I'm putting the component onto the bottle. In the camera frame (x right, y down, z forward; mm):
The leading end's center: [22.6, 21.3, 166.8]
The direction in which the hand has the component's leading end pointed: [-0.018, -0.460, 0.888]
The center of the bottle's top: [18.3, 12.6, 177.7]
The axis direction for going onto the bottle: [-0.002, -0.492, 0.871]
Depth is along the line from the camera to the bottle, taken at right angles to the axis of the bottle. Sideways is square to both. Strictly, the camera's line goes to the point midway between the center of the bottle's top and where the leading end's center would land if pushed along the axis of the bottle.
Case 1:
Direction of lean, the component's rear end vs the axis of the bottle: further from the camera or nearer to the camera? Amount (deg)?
Nearer, 2 deg

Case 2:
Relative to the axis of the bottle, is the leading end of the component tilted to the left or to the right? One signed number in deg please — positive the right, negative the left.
-1

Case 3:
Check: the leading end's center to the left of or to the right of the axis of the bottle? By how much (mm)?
Right, 3.7 mm
